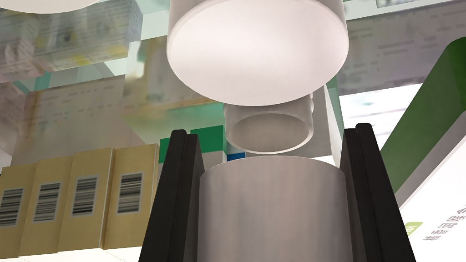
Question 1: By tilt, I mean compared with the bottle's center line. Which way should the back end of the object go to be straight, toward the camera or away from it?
Toward the camera, by 5°.
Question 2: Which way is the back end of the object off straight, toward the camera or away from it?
Away from the camera, by 5°.
